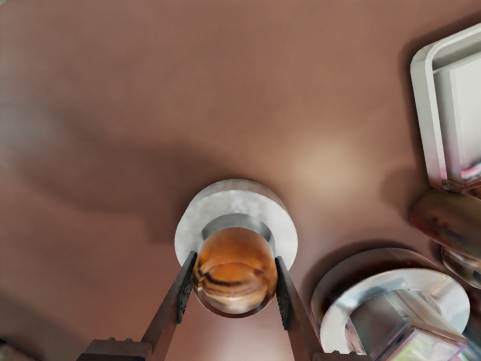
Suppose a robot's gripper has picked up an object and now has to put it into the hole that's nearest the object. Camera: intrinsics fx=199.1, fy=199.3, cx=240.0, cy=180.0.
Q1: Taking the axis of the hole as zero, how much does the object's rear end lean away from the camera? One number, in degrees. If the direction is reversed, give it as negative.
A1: 1
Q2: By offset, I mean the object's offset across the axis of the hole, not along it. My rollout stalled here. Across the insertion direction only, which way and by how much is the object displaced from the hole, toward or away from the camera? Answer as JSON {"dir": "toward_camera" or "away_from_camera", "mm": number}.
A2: {"dir": "away_from_camera", "mm": 6.3}
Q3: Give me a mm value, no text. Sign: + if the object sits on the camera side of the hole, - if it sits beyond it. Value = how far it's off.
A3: -6.3
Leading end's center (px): (236, 256)
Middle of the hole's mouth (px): (236, 248)
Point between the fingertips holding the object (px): (235, 265)
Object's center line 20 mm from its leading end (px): (235, 272)
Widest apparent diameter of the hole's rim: 78 px
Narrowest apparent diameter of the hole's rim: 66 px
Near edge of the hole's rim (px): (237, 212)
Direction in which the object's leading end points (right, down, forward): [0.01, -0.32, 0.95]
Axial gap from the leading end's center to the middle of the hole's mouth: 3.4 mm
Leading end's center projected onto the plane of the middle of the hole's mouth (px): (236, 253)
